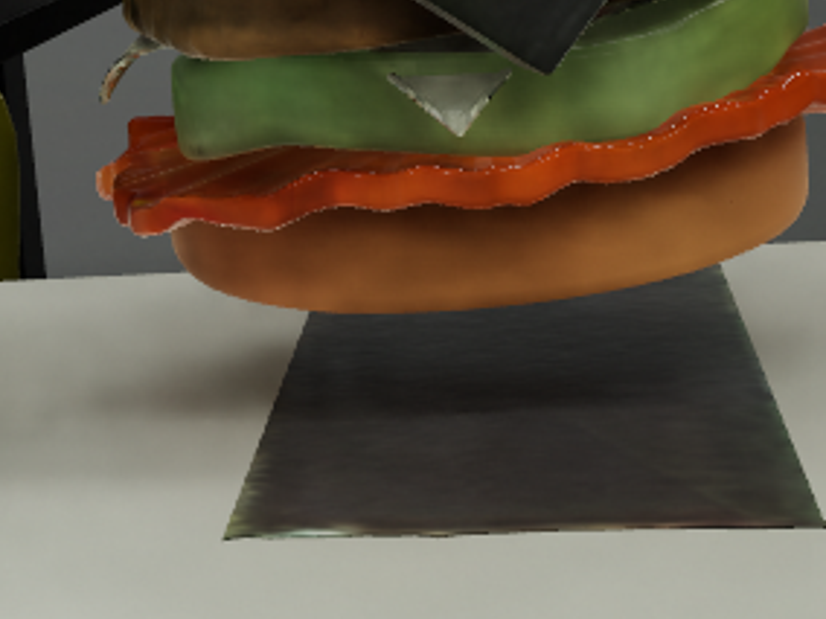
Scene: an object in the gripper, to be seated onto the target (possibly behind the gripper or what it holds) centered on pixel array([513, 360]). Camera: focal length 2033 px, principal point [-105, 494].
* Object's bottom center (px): [478, 228]
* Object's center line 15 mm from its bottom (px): [467, 98]
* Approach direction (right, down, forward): [0.12, 0.94, 0.30]
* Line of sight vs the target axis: 75 degrees
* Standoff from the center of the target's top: 0.0143 m
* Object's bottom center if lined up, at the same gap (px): [508, 236]
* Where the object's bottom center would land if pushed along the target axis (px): [482, 350]
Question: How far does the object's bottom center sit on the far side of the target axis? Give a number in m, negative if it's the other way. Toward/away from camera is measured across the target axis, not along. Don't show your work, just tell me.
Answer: 0.0052
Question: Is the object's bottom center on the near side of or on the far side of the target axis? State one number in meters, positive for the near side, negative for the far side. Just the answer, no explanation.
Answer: -0.0052
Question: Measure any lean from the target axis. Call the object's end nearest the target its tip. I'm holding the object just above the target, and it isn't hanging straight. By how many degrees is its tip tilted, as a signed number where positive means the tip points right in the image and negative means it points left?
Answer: 2°
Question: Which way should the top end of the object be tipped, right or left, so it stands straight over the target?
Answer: It should be tipped right.
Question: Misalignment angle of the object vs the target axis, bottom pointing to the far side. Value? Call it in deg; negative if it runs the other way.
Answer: 2
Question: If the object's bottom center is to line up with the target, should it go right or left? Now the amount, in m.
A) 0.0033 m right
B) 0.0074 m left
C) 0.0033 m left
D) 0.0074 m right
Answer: A
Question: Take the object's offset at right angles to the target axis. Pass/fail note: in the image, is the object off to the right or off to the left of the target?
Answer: Off to the left
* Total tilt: 3 degrees
